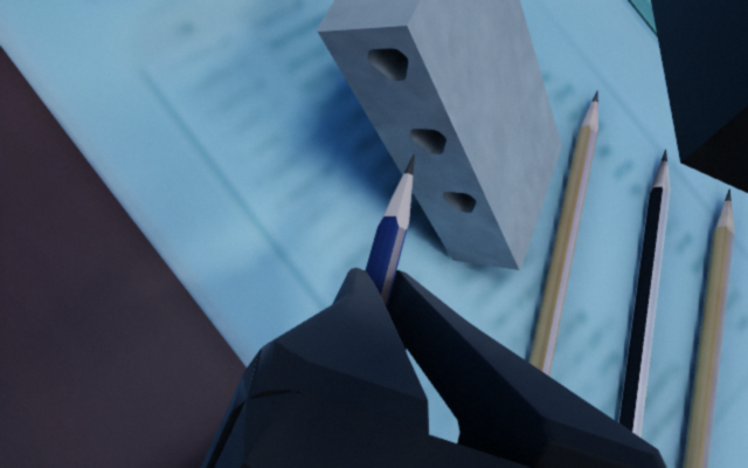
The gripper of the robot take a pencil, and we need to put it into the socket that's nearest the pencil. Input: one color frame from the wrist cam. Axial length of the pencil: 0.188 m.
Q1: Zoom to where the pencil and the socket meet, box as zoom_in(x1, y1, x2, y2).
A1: zoom_in(290, 100, 490, 300)
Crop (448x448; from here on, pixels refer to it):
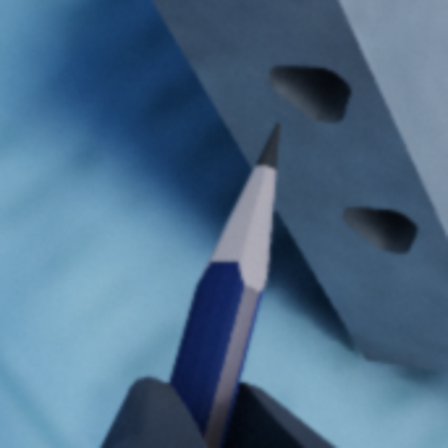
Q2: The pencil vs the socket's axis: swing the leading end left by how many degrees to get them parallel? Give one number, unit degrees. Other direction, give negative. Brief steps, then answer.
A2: Leading end at [278, 124]
30 mm back along its center line: [209, 377]
If it were straight, that would be at [170, 361]
The difference has a component of 42.5 px right
At about 10.16 px/mm, that's 42.5 / 10.16 = 4.2 mm
Its back end leans asin(4.2 / 30) = 8° that way, so its leading end points left
Answer: -8
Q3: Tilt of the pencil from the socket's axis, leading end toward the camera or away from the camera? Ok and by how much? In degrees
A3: toward, 1 degree
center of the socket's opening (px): [312, 91]
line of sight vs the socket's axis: 56 degrees
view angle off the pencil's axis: 59 degrees
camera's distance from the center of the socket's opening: 15.9 cm
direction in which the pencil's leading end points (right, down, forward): [0.25, -0.88, 0.40]
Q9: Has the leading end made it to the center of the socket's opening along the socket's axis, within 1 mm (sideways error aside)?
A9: no
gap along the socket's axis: 4.3 mm
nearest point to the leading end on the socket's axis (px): [298, 123]
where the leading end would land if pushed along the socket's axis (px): [292, 93]
